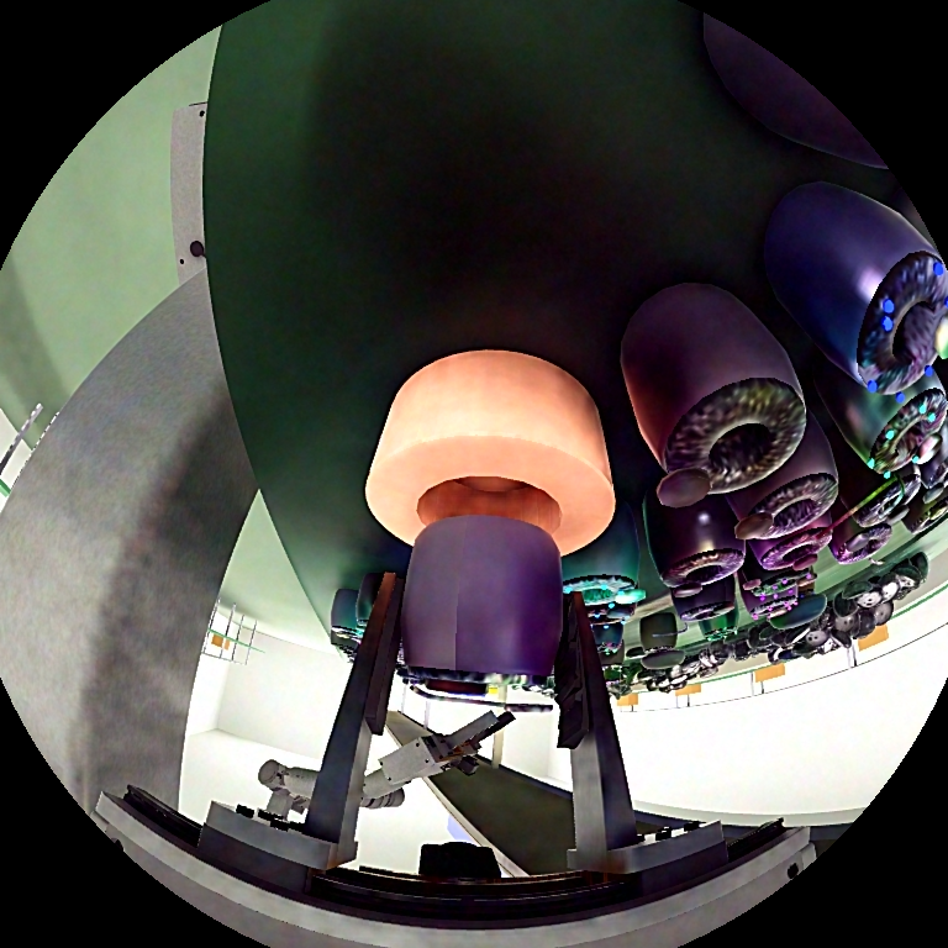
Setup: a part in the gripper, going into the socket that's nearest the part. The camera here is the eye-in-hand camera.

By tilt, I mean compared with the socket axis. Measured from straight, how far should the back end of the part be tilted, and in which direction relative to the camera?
3°, toward the camera

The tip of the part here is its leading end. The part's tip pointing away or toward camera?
toward
